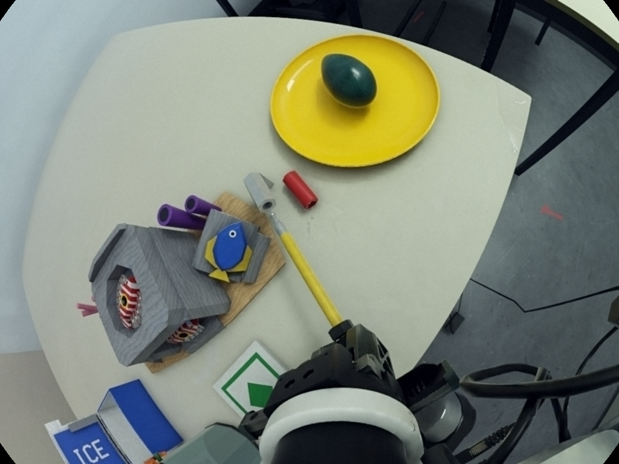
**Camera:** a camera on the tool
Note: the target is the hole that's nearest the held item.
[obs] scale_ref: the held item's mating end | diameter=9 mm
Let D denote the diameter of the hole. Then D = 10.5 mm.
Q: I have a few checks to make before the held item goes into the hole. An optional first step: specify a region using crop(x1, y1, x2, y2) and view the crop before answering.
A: crop(210, 170, 310, 270)
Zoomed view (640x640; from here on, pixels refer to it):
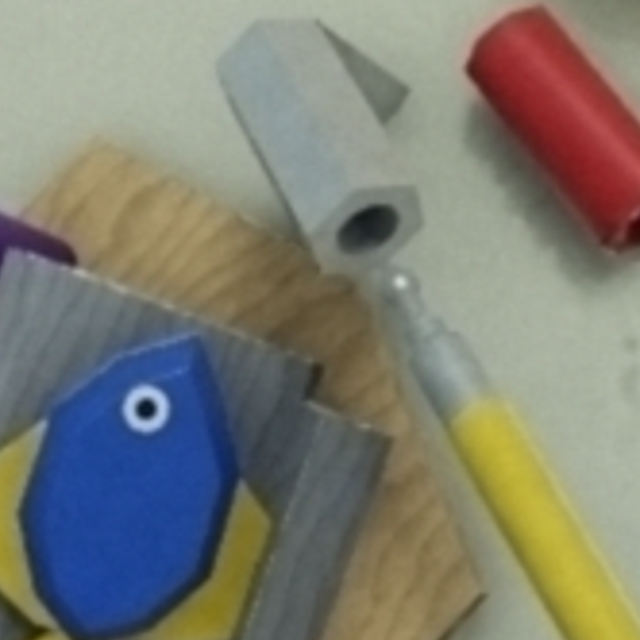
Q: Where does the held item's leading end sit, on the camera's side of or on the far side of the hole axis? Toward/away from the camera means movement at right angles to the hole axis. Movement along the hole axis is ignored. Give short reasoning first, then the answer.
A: Leading end at [387, 266], hole at [368, 229]
Gap along the axis ≈ 9.2 mm
Pushed straight in, it lands at [362, 223]
Its miss has a component of 8.6 px towards the camera
Scale that way ≈ 4.08 px/mm
Offset = 8.6 / 4.08 = 2.1 mm
Final answer: Camera's side
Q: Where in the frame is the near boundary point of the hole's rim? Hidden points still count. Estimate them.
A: [357, 211]
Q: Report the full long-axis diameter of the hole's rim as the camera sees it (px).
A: 70
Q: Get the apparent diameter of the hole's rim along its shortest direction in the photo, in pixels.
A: 42
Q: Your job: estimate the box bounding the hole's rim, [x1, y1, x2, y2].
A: [336, 203, 399, 255]
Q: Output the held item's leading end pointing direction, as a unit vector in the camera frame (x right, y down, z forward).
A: [-0.49, -0.74, 0.46]
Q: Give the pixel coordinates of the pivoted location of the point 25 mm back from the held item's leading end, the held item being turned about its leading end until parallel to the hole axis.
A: [461, 392]
